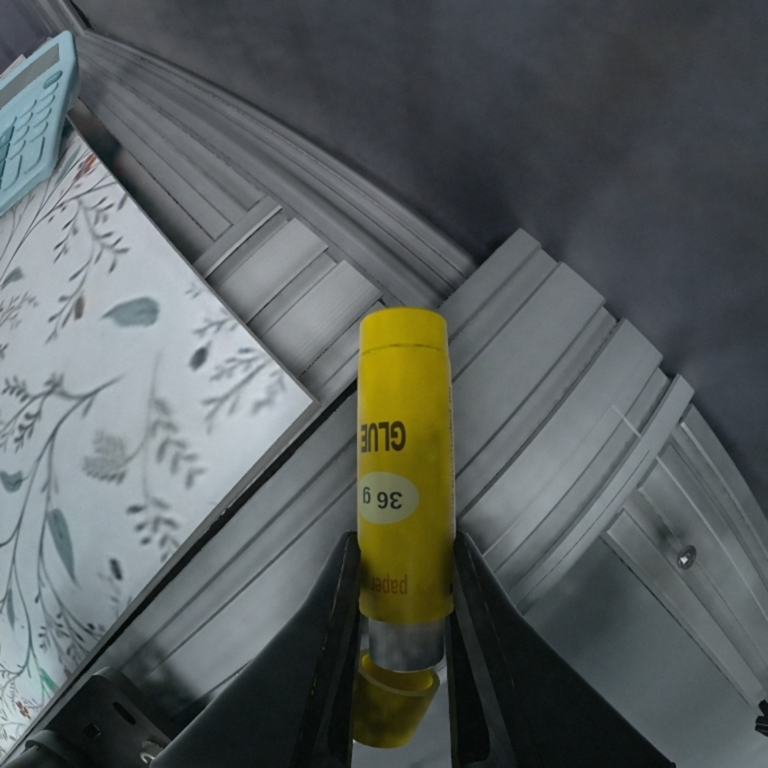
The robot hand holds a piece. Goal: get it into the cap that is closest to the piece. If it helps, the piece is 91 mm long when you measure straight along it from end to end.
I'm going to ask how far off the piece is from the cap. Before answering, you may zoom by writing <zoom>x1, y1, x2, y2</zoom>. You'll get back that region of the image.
<zoom>240, 318, 690, 768</zoom>
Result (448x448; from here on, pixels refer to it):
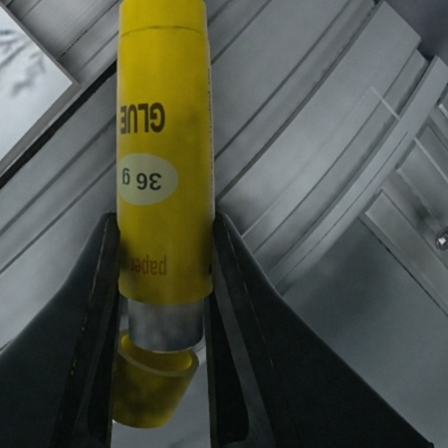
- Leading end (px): (165, 338)
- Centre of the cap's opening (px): (156, 350)
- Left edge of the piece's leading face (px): (129, 335)
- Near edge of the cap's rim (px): (149, 367)
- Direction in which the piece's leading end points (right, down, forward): [0.01, 0.97, -0.24]
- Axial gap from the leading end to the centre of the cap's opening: 8 mm
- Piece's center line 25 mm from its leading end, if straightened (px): (198, 258)
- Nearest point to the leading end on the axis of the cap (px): (166, 329)
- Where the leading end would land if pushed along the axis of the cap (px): (155, 360)

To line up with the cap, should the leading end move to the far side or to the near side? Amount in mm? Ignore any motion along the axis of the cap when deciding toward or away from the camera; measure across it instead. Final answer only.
5 mm to the far side

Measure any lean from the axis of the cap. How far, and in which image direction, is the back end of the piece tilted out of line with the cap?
19° to the left

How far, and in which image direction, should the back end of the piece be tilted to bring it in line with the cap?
19° to the right
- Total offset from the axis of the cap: 5 mm
